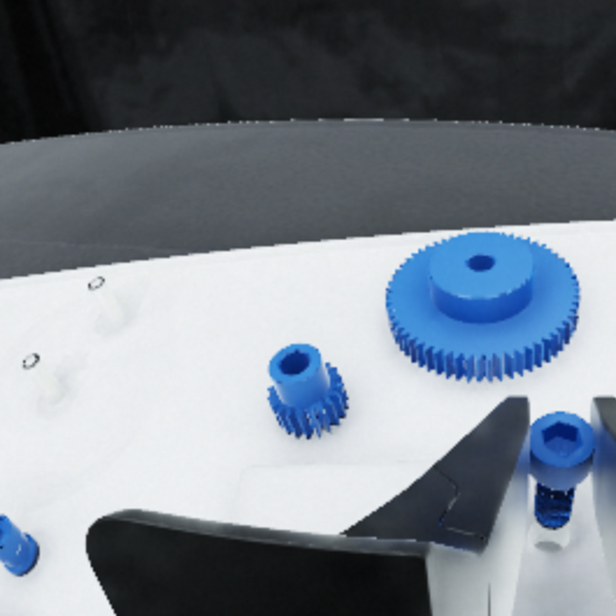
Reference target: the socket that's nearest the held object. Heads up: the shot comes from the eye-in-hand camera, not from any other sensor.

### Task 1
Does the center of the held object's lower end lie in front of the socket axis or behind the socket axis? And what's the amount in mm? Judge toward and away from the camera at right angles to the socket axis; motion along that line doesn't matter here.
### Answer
Behind, 2.1 mm
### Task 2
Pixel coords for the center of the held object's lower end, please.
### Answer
(552, 513)
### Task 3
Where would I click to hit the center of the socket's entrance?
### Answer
(549, 533)
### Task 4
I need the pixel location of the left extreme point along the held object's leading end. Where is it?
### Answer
(533, 511)
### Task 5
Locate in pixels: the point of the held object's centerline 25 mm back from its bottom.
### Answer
(560, 446)
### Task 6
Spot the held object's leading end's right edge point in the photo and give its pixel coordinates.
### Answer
(570, 515)
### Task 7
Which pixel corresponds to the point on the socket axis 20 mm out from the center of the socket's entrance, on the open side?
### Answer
(555, 488)
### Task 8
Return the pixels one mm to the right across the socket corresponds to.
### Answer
4.6
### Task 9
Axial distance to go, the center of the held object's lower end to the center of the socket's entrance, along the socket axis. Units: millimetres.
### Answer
5.7 mm
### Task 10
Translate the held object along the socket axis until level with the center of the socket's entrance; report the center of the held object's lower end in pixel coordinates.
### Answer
(550, 525)
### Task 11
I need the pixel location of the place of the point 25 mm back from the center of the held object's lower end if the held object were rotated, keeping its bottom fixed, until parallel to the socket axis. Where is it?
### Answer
(559, 449)
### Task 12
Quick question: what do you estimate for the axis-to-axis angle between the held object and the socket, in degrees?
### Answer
1.3°
